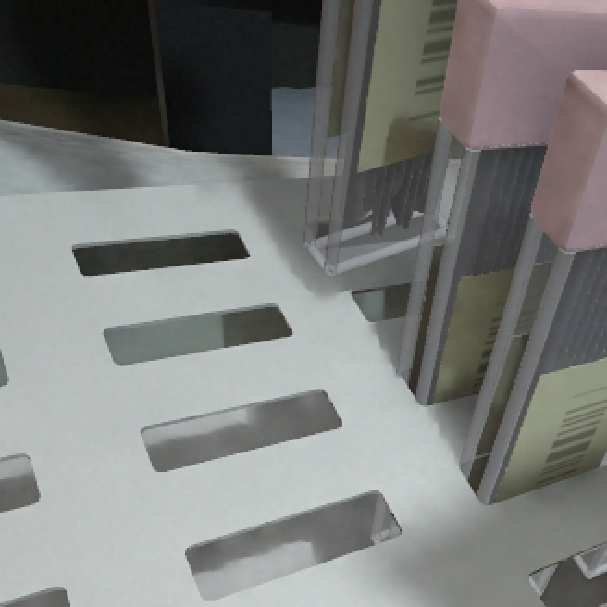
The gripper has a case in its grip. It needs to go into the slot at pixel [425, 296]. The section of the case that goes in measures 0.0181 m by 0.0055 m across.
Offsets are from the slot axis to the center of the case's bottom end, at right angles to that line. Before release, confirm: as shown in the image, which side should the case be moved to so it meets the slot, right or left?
Right
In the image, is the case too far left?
Yes
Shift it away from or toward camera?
Toward
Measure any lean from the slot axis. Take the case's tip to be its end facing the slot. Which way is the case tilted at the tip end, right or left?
Left
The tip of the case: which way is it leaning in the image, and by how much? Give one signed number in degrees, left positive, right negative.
3°
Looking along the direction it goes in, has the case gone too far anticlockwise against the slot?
Yes
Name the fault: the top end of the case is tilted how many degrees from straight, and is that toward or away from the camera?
10 degrees toward the camera
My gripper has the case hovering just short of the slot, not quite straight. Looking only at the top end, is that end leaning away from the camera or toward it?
Toward the camera.
